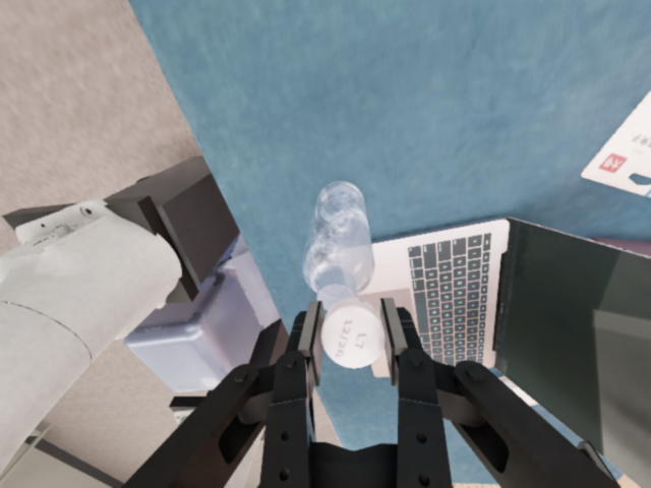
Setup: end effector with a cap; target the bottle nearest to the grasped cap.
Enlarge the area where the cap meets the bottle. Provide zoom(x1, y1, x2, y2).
zoom(230, 260, 380, 410)
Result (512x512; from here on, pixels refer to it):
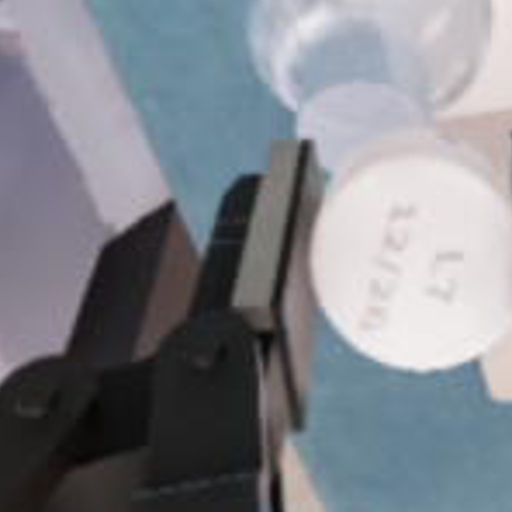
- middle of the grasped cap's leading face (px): (418, 225)
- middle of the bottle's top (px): (362, 132)
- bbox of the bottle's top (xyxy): [296, 82, 428, 178]
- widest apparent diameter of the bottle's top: 133 px
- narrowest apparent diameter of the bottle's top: 97 px
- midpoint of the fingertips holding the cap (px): (415, 206)
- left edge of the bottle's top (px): (295, 130)
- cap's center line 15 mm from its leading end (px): (416, 261)
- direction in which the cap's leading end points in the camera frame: [0.12, -0.03, 0.99]
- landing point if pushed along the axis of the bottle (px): (415, 111)
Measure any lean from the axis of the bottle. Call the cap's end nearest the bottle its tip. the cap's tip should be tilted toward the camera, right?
yes
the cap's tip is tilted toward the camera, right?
no
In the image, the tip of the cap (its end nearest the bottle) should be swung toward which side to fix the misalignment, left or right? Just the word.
left
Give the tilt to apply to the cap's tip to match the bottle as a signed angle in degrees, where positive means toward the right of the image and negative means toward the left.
-3°
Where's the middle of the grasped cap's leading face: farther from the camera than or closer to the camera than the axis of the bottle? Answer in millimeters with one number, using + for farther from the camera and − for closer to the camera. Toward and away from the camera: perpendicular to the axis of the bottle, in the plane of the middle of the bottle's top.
-5.9
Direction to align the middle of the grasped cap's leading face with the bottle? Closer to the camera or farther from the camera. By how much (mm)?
farther, 5.9 mm
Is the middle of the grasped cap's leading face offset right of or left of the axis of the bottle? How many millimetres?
right, 10.2 mm
